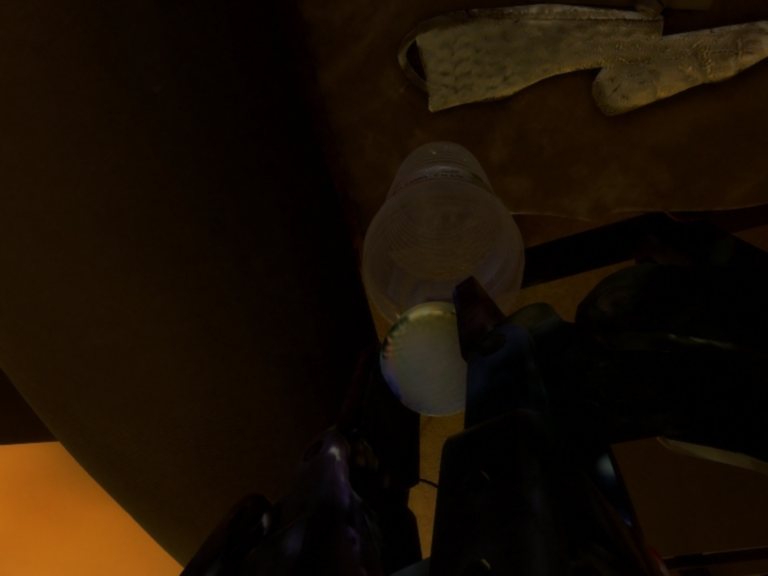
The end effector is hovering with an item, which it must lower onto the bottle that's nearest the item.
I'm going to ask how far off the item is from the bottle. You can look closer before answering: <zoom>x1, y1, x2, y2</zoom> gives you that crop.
<zoom>340, 240, 520, 420</zoom>
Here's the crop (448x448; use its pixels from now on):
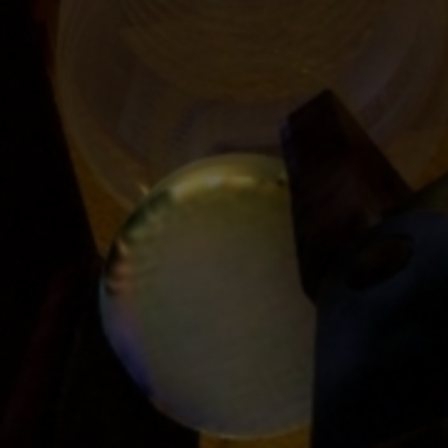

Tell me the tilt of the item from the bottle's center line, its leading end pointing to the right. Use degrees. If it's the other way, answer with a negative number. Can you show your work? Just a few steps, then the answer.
Leading end at (245, 280)
10 mm back along its center line: (231, 310)
If it were straight, that would be at (245, 338)
The difference has a component of 13.4 px to the left
At about 9.8 px/mm, that's 13.4 / 9.8 = 1.4 mm
Its tail end leans asin(1.4 / 10) = 8° that way, so its leading end points to the right
Answer: 8

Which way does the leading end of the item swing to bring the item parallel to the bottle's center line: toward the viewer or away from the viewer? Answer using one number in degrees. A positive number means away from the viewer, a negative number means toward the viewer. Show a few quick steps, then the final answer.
Leading end at (245, 280)
10 mm back along its center line: (231, 310)
If it were straight, that would be at (245, 338)
The difference has a component of 24.2 px toward the viewer
At about 7.82 px/mm, that's 24.2 / 7.82 = 3.1 mm
Its tail end leans asin(3.1 / 10) = 18° that way, so its leading end points away from the viewer
Answer: -18

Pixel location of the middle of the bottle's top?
(257, 206)

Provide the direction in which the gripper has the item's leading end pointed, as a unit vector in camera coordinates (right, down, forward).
[0.26, -0.15, 0.95]

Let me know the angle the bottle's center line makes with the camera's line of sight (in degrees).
32

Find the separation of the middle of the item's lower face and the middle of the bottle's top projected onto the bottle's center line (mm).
15.2

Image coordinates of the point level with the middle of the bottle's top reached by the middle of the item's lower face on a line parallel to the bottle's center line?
(244, 209)
